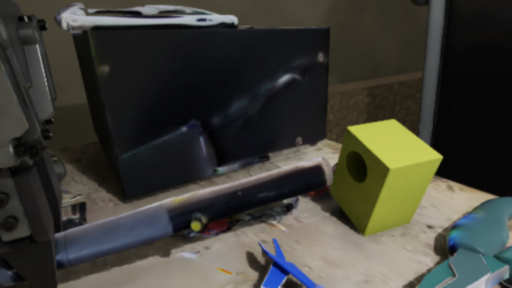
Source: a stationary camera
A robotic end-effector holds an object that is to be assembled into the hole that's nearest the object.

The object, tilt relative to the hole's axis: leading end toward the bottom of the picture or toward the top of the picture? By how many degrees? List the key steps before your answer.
Leading end at [325, 170]
50 mm back along its center line: [247, 194]
If it were straight, that would be at [246, 187]
The difference has a component of 6.5 px toward the bottom of the picture
At about 1.84 px/mm, that's 6.5 / 1.84 = 3.5 mm
Its rear end leans asin(3.5 / 50) = 4° that way, so its leading end points toward the top of the picture
=> 4 degrees up
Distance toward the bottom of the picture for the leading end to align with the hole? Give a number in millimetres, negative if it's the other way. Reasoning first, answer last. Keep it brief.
Leading end at [325, 170], hole at [356, 166]
Gap along the axis ≈ 18.9 mm
Pushed straight in, it lands at [352, 165]
Its miss has a component of 2.5 px toward the top of the picture
Scale that way ≈ 1.66 px/mm
Offset = 2.5 / 1.66 = 1.5 mm
=> 1.5
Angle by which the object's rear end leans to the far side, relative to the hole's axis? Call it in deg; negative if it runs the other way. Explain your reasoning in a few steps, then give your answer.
If it were straight, the object would be seen about 60° from end-on
It's seen about 63° from end-on
Its rear end leans 63 - 60 = 3° to the far side, so its leading end points to the near side
=> 3
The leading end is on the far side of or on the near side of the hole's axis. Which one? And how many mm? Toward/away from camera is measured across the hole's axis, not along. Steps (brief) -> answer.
Leading end at [325, 170], hole at [356, 166]
Gap along the axis ≈ 18.9 mm
Pushed straight in, it lands at [352, 165]
Its miss has a component of 3.2 px to the far side
Scale that way ≈ 0.97 px/mm
Offset = 3.2 / 0.97 = 3.3 mm
=> 3.3 mm to the far side
